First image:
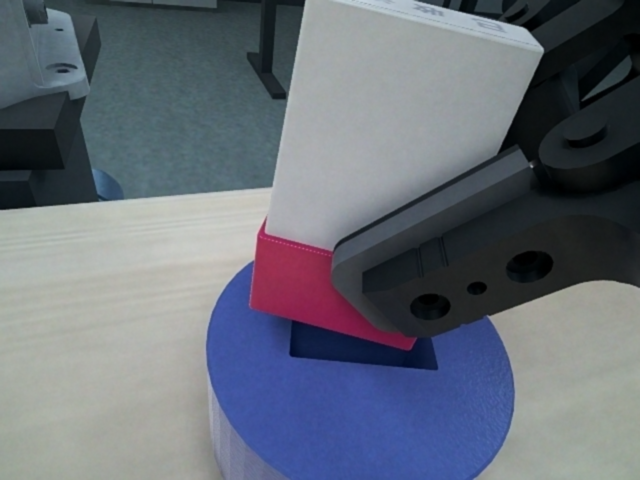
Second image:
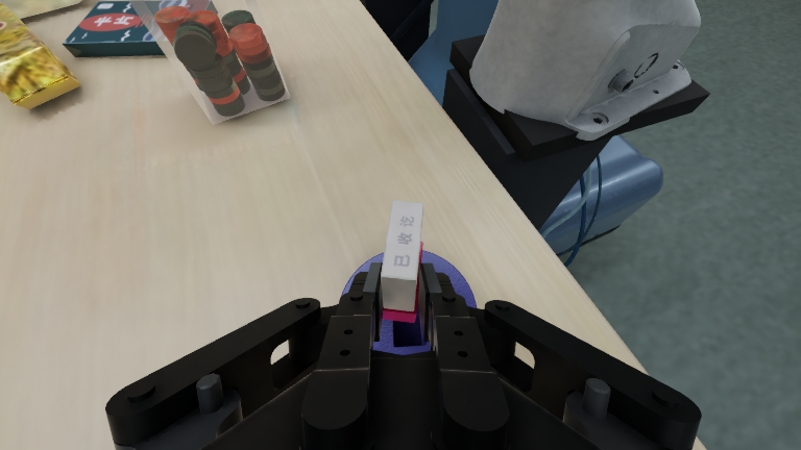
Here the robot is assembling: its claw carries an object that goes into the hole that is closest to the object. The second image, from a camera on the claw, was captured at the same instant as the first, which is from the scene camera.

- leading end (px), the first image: (334, 302)
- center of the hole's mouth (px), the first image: (362, 334)
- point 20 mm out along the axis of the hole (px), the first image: (379, 284)
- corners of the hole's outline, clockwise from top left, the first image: (293, 301), (426, 314), (439, 370), (289, 356)
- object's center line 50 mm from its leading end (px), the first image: (394, 107)
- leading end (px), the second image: (402, 286)
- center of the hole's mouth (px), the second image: (407, 311)
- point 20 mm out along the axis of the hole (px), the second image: (408, 301)
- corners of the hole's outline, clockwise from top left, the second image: (390, 280), (420, 278), (426, 345), (393, 347)
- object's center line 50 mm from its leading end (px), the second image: (403, 252)
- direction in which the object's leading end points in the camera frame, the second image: [0.00, 0.47, 0.89]
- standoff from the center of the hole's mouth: 14.7 mm
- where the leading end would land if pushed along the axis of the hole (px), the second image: (402, 294)
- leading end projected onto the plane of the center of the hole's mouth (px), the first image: (325, 338)
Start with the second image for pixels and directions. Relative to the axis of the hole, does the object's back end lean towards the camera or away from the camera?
towards
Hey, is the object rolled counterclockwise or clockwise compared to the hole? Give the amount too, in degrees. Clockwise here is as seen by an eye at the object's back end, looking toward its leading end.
clockwise, 10.0°
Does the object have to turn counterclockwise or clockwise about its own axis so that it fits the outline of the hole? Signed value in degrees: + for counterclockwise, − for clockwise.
10.0
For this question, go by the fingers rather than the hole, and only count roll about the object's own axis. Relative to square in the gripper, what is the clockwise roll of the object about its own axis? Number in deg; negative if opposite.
6.1
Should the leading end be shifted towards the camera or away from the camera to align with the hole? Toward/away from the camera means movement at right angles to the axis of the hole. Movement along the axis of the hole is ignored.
towards
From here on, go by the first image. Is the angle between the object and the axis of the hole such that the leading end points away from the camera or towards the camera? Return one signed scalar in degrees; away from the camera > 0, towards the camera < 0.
-0.7
